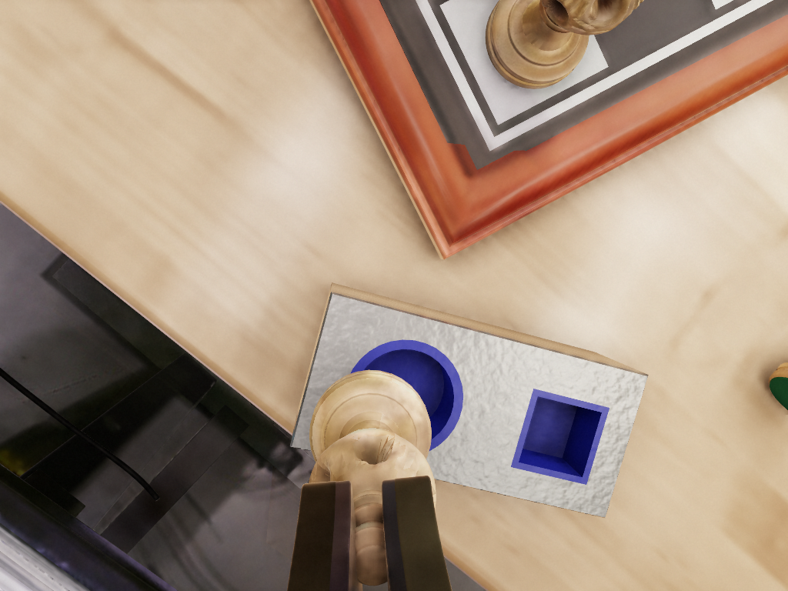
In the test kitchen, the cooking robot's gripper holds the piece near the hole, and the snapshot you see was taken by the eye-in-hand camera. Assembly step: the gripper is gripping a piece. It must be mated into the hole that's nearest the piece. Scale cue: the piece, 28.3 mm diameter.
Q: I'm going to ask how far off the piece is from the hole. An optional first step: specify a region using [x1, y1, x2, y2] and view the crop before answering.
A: [180, 181, 590, 591]
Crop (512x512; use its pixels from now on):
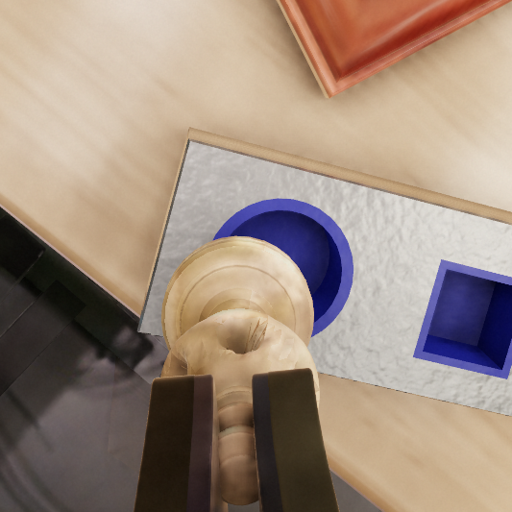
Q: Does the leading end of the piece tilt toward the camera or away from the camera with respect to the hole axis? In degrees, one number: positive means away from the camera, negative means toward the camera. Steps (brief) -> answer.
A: If it were straight, the piece would be seen about 18° from end-on
It's seen about 14° from end-on
Its back end leans 18 - 14 = 4° toward the camera, so its leading end points away from the camera
So: 4
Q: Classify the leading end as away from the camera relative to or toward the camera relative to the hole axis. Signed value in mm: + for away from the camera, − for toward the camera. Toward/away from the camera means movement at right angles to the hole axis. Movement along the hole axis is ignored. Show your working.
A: Leading end at [237, 308], hole at [279, 272]
Gap along the axis ≈ 27.1 mm
Pushed straight in, it lands at [230, 271]
Its miss has a component of 16.7 px toward the camera
Scale that way ≈ 4.22 px/mm
Offset = 16.7 / 4.22 = 4.0 mm
So: -4.0
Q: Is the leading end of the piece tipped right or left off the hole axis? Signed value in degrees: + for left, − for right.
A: -2
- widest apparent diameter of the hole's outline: 127 px
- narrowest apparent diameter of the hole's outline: 122 px
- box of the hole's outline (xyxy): [216, 210, 341, 333]
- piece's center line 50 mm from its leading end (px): [236, 409]
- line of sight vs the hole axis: 17°
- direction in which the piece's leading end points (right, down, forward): [-0.04, -0.03, 1.00]
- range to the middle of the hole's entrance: 17.4 cm
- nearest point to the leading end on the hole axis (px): [295, 309]
